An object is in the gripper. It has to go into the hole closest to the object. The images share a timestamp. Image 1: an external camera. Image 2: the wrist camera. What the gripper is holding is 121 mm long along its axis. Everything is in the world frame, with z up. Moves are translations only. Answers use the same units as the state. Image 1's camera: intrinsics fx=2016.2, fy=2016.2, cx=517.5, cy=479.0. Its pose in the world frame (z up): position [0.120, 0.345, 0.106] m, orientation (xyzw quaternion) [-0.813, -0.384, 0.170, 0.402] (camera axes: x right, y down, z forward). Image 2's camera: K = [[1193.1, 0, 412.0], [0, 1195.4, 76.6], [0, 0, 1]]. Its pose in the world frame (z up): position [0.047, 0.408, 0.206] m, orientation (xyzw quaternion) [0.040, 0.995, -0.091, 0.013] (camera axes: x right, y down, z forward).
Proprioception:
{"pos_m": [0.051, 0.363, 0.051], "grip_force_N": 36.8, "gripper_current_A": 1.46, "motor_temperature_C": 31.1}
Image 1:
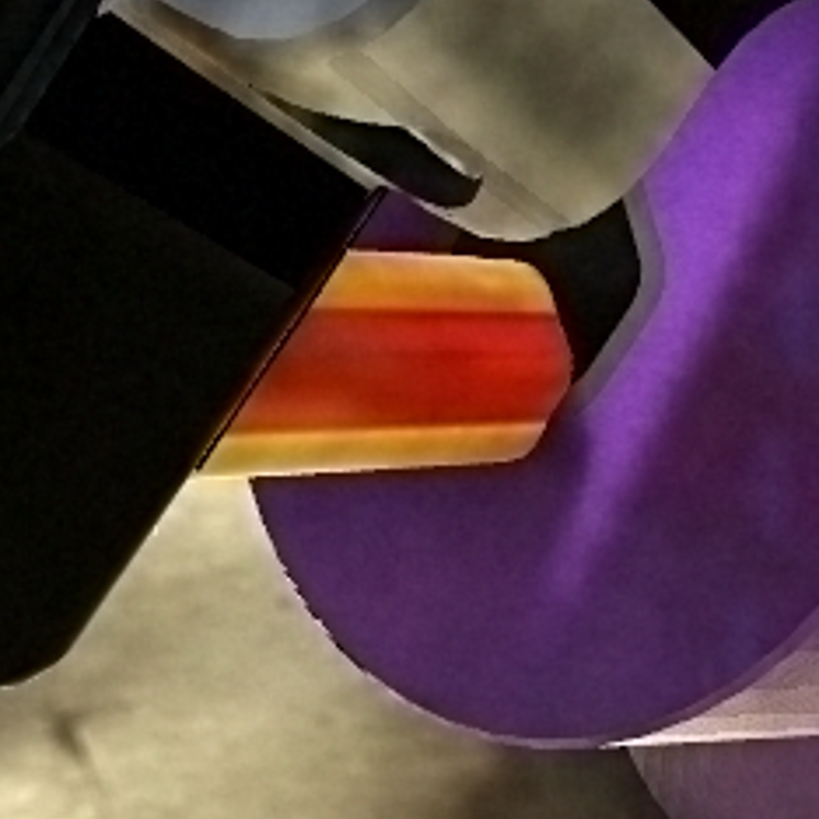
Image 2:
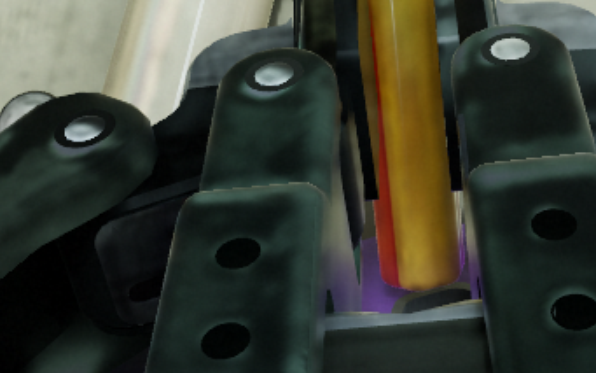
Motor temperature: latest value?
31.1 C

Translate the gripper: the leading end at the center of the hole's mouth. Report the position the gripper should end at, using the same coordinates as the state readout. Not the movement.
[0.048, 0.368, 0.053]
